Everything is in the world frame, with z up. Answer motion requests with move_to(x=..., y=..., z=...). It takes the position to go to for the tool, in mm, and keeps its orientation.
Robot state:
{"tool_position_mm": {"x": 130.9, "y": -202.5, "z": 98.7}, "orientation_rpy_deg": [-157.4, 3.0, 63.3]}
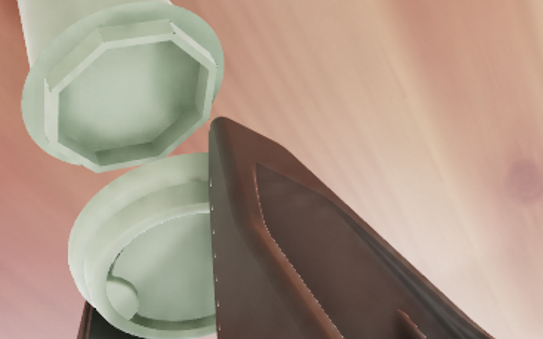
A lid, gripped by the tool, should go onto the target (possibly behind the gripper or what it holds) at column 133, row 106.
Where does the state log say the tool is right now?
{"x": 130.9, "y": -202.5, "z": 98.7}

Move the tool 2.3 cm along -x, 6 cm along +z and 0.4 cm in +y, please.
move_to(x=107.9, y=-198.5, z=158.7)

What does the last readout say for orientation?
[-157.4, 3.0, 63.3]
